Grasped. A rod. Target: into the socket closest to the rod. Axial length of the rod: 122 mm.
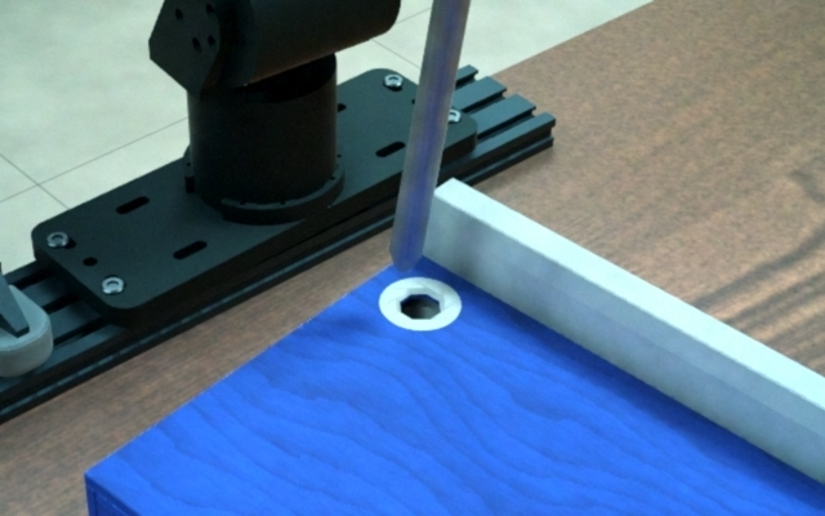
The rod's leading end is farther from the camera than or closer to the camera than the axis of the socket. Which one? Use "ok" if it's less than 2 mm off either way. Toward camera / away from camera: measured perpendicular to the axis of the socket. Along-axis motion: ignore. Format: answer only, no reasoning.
closer
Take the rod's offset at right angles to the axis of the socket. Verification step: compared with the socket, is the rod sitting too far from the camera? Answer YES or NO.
NO
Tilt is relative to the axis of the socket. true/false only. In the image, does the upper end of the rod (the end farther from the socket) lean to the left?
false
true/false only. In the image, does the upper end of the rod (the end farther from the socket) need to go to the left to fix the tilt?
true
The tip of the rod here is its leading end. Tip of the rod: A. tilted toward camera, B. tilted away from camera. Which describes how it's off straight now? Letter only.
A
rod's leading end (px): (402, 269)
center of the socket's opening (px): (420, 303)
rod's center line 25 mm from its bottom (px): (420, 172)
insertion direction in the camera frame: [-0.04, 0.78, 0.62]
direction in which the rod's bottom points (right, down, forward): [-0.15, 0.80, 0.58]
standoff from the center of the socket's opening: 11.8 mm
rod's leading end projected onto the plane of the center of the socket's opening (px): (401, 311)
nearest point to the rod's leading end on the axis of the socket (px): (422, 261)
